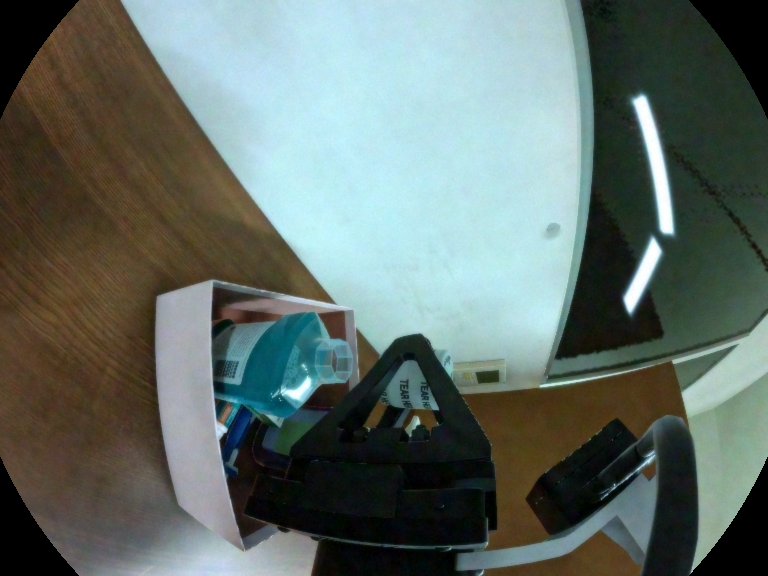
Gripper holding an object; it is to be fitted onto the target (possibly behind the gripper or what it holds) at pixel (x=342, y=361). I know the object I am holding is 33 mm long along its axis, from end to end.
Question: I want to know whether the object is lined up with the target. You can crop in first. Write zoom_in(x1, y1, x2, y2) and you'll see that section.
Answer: zoom_in(300, 300, 440, 440)
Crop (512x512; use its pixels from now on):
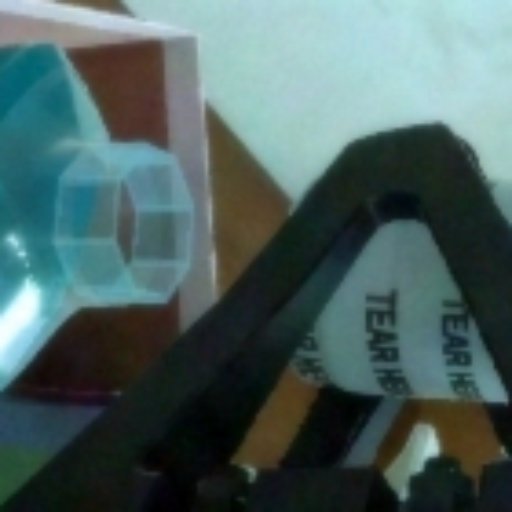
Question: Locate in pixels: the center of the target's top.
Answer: [155, 224]
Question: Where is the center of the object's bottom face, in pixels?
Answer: [319, 277]
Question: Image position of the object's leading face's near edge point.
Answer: [270, 280]
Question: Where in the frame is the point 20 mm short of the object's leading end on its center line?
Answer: [450, 286]
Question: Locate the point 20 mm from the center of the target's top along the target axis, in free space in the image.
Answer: [269, 222]
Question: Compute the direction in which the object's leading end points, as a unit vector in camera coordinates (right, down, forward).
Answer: [-0.90, 0.05, 0.43]
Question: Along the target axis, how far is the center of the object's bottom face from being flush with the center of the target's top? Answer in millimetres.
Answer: 28.5 mm
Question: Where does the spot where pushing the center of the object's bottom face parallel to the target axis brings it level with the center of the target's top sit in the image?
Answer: [151, 276]
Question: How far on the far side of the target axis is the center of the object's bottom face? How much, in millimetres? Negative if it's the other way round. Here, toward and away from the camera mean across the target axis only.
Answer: -1.2
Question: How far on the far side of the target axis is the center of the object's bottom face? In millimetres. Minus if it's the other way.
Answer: -1.2
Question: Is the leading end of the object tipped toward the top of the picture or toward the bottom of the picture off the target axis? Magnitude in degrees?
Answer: up, 5 degrees
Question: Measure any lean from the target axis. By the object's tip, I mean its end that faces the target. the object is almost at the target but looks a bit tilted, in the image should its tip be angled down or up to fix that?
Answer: its tip should be angled down.
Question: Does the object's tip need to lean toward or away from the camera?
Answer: It needs to lean toward the camera.
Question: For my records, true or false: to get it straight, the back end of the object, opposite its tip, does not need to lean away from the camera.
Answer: False
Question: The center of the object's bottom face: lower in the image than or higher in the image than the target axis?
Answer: lower
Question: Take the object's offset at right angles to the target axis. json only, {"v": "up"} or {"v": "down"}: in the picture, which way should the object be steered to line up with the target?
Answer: {"v": "up"}
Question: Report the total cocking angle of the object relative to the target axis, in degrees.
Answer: 6 degrees
